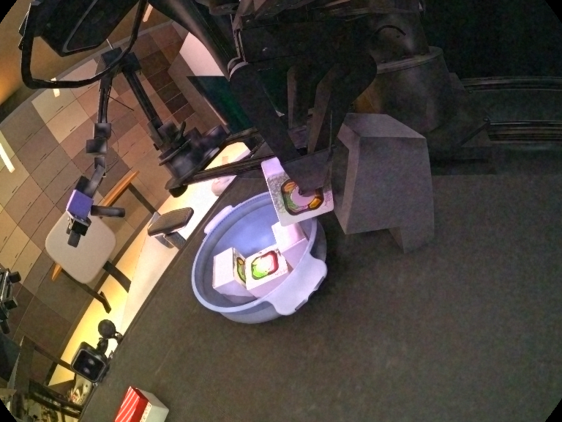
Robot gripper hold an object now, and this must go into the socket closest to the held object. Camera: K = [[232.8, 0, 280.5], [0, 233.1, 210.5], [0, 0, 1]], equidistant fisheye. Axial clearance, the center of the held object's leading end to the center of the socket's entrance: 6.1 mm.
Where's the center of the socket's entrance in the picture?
(338, 172)

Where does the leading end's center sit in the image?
(324, 177)

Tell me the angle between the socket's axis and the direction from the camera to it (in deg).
71 degrees

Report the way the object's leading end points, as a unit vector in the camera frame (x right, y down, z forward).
[0.95, -0.32, 0.03]

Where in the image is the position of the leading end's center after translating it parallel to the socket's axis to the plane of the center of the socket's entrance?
(333, 177)

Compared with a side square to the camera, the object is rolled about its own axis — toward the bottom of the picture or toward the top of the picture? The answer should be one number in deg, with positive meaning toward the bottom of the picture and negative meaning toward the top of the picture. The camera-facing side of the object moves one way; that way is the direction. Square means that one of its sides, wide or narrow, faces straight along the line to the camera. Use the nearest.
34

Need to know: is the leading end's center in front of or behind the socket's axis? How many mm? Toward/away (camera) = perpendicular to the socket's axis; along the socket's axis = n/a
behind, 11 mm

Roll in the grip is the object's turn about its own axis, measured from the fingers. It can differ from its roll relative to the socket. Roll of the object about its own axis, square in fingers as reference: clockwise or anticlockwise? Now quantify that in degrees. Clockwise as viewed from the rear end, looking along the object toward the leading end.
anticlockwise, 4 degrees

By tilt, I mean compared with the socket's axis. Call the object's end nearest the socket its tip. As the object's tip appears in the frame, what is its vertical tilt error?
Tip tilted up

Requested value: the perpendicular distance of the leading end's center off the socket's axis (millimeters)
11 mm
